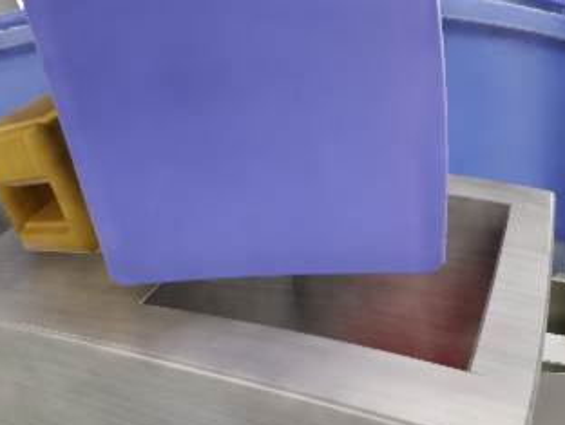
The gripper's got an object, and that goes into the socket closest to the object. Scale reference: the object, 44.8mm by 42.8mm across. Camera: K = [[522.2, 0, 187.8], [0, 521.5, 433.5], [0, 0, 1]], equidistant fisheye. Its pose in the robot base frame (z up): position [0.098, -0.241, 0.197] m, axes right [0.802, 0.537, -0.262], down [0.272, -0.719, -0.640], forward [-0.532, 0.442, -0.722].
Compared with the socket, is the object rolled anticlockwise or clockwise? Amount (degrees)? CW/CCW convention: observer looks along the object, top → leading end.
Anticlockwise, 21 degrees

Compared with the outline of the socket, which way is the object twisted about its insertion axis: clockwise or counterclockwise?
It's twisted counterclockwise.

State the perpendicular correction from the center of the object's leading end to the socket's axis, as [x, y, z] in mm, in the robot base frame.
[9.6, 0.9, 0.0]

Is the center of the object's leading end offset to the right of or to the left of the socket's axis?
Left

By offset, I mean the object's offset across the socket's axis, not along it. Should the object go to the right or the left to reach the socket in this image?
The right

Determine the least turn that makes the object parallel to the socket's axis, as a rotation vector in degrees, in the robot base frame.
[5, 0, 0]

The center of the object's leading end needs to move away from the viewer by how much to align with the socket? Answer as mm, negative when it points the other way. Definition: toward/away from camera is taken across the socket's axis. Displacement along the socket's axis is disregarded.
-4

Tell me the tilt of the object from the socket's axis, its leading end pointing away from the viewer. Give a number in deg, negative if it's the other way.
-5

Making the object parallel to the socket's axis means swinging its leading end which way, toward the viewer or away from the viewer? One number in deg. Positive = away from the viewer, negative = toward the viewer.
5

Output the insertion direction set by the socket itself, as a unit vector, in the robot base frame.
[0.00, 0.00, -1.00]
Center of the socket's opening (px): (344, 241)
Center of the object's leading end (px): (282, 213)
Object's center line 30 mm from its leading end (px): (250, 25)
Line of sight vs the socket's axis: 61 degrees
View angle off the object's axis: 69 degrees
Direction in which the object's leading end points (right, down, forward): [0.21, 0.70, 0.68]
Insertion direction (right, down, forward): [0.26, 0.64, 0.72]
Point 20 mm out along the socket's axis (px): (327, 118)
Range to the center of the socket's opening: 8.3 cm
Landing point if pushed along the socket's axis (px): (286, 237)
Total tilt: 5 degrees
